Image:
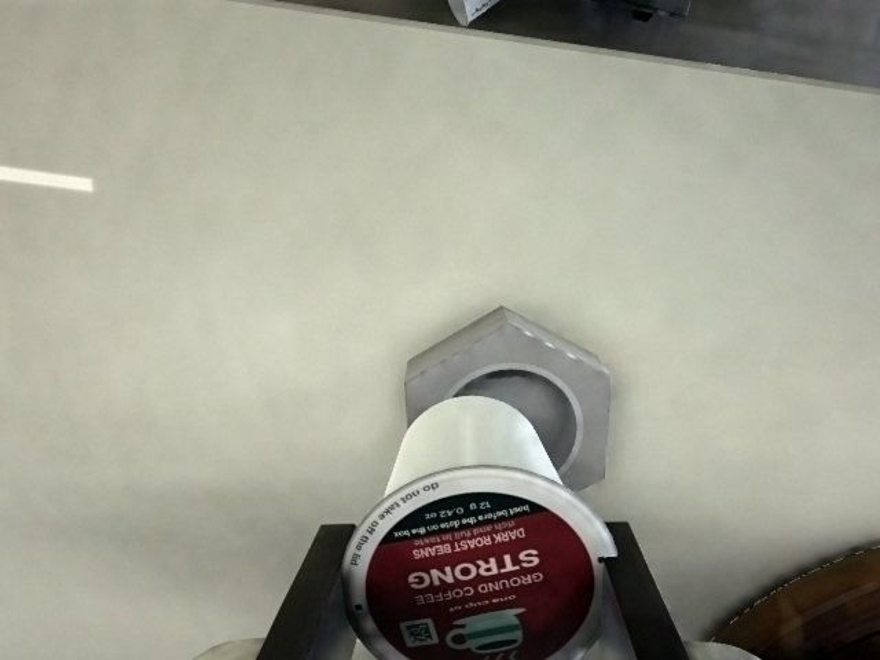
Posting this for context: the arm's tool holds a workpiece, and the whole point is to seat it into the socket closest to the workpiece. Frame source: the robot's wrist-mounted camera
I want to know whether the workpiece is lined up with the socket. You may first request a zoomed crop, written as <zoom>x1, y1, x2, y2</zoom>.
<zoom>290, 310, 640, 660</zoom>
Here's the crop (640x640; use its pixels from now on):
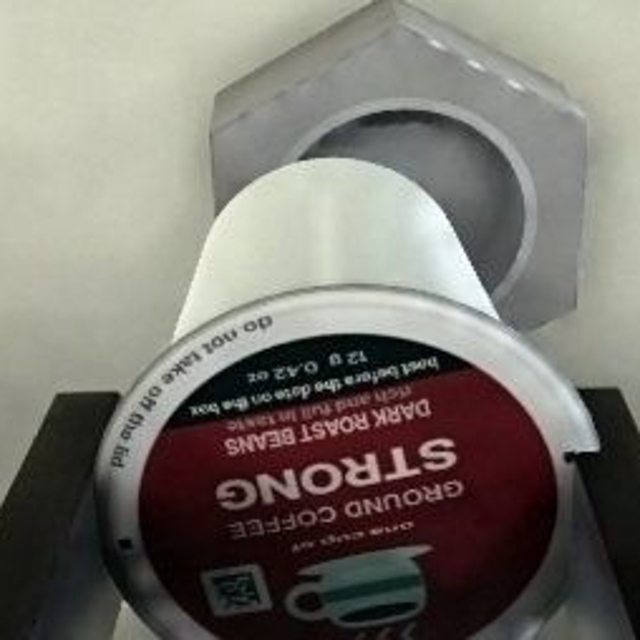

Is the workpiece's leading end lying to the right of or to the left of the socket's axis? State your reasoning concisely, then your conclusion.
Leading end at [329, 269], socket at [399, 225]
Gap along the axis ≈ 14.7 mm
Pushed straight in, it lands at [325, 218]
Its miss has a component of 71.7 px to the left
Scale that way ≈ 6.45 px/mm
Offset = 71.7 / 6.45 = 11.1 mm
Final answer: Left

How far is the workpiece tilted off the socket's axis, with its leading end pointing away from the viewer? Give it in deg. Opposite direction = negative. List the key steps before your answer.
If it were straight, the workpiece would be seen about 32° from end-on
It's seen about 32° from end-on
Its tail end leans 32 - 32 = 0°
Final answer: 0

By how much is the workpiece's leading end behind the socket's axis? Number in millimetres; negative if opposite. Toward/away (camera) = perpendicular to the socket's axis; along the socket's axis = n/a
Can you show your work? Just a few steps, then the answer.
Leading end at [329, 269], socket at [399, 225]
Gap along the axis ≈ 14.7 mm
Pushed straight in, it lands at [325, 218]
Its miss has a component of 18.2 px toward the viewer
Scale that way ≈ 5.67 px/mm
Offset = 18.2 / 5.67 = 3.2 mm
Final answer: -3.2

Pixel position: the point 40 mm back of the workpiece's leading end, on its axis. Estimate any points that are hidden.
[346, 479]

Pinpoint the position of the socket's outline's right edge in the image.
[526, 207]

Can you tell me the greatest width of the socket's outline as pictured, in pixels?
253 px

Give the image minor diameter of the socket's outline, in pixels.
221 px

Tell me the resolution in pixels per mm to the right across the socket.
6.5

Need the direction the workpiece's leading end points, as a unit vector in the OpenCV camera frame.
[0.01, -0.31, 0.95]

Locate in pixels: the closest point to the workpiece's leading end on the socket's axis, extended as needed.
[410, 278]

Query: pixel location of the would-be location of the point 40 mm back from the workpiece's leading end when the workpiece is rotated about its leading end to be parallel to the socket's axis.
[348, 484]
